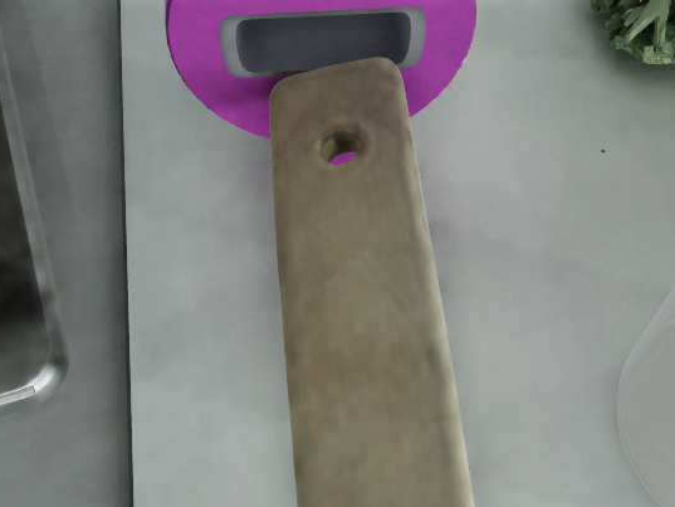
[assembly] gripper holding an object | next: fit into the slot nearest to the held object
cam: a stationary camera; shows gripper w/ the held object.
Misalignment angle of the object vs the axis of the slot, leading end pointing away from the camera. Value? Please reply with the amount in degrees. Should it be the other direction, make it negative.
0.8
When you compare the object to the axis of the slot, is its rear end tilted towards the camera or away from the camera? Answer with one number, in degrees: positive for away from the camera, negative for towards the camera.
-0.8
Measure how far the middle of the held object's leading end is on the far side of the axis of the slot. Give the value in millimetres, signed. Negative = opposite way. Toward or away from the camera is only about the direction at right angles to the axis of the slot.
7.4
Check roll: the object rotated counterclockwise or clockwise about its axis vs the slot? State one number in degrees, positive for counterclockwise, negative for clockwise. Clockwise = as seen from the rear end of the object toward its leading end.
12.8
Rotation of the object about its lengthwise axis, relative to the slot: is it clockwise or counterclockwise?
counterclockwise
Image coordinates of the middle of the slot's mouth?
(324, 43)
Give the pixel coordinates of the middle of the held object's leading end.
(333, 73)
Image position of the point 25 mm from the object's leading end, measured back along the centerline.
(345, 179)
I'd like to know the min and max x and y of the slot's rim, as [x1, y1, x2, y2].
[232, 11, 413, 73]
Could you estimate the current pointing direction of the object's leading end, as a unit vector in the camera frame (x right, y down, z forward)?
[-0.10, -0.91, 0.40]
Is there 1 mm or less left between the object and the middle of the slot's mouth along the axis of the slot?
yes
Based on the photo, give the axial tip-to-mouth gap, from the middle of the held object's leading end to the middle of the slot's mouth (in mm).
0.1
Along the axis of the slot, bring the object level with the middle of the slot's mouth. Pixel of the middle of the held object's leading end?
(333, 73)
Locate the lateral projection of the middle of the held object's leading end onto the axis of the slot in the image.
(324, 44)
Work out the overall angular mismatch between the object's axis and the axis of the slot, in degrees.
0.9
